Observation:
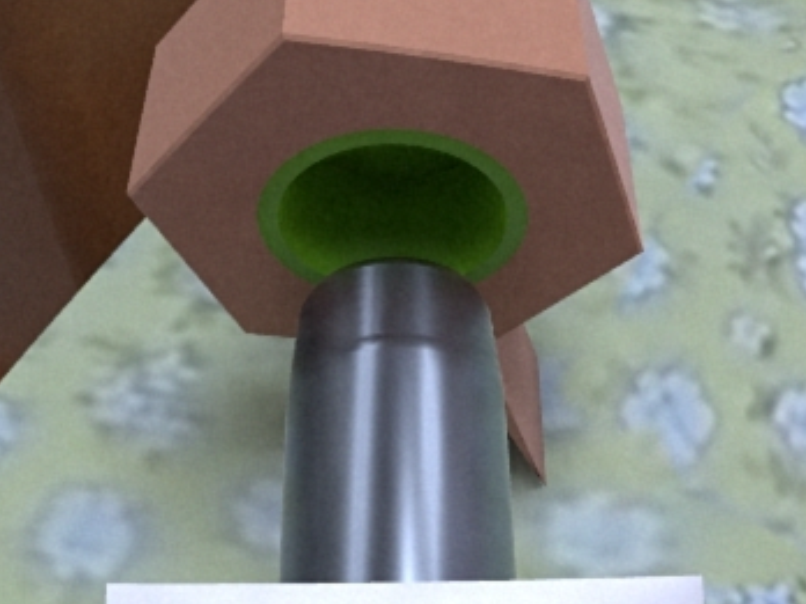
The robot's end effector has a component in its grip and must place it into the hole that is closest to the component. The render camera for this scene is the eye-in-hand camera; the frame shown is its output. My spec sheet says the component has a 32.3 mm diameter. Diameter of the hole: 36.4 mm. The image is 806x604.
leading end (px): (394, 313)
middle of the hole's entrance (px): (392, 222)
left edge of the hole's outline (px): (277, 221)
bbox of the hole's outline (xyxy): [277, 144, 507, 289]
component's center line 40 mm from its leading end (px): (397, 545)
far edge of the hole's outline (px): (391, 289)
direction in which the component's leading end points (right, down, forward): [-0.02, -0.87, 0.50]
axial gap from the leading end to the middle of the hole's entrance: 0.0131 m
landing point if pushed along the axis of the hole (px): (395, 247)
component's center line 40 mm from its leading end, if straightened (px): (392, 549)

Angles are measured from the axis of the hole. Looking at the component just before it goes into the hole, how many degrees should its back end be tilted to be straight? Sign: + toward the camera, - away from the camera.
-2.0°

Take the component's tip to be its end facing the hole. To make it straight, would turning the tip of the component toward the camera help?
Yes

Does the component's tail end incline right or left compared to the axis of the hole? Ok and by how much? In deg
right, 0.9°

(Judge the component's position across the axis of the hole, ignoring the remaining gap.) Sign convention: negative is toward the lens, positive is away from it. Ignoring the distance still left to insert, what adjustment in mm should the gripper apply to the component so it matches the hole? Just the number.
-6.6
